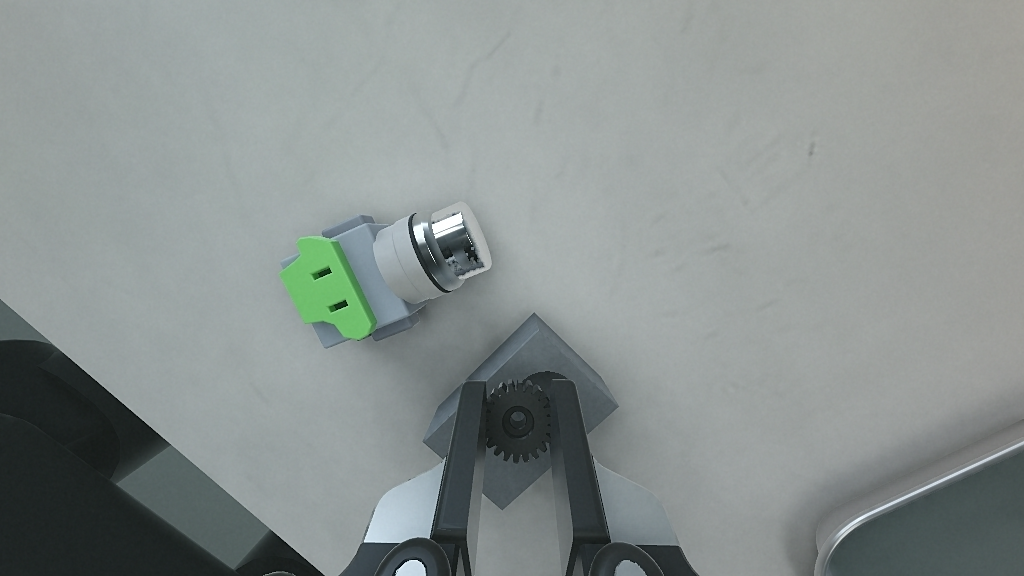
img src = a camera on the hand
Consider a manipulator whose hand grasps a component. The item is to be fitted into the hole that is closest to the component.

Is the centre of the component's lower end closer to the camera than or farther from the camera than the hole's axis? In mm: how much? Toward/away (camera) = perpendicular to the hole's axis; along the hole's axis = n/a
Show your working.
Leading end at (517, 413), hole at (546, 402)
Gap along the axis ≈ 11.9 mm
Pushed straight in, it lands at (517, 394)
Its miss has a component of 9.9 px closer to the camera
Scale that way ≈ 2.6 px/mm
Offset = 9.9 / 2.6 = 3.8 mm
Answer: Closer, 3.8 mm

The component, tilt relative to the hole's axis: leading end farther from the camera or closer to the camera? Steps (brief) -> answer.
Leading end at (517, 413)
10 mm back along its center line: (518, 421)
If it were straight, that would be at (518, 432)
The difference has a component of 10.1 px closer to the camera
At about 3.18 px/mm, that's 10.1 / 3.18 = 3.2 mm
Its back end leans asin(3.2 / 10) = 19° that way, so its leading end points farther from the camera
Answer: Farther

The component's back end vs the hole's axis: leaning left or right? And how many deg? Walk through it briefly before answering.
Leading end at (517, 413)
10 mm back along its center line: (518, 421)
If it were straight, that would be at (518, 432)
The difference has a component of 1.1 px right
At about 3.46 px/mm, that's 1.1 / 3.46 = 0.3 mm
Its back end leans asin(0.3 / 10) = 2° that way, so its leading end points left
Answer: Right, 2°

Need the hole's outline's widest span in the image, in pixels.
65 px

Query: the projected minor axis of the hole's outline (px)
60 px

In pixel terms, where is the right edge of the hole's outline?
(578, 398)

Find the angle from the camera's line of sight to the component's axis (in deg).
12°

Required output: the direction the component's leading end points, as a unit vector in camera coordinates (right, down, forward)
[0.01, 0.17, 0.99]
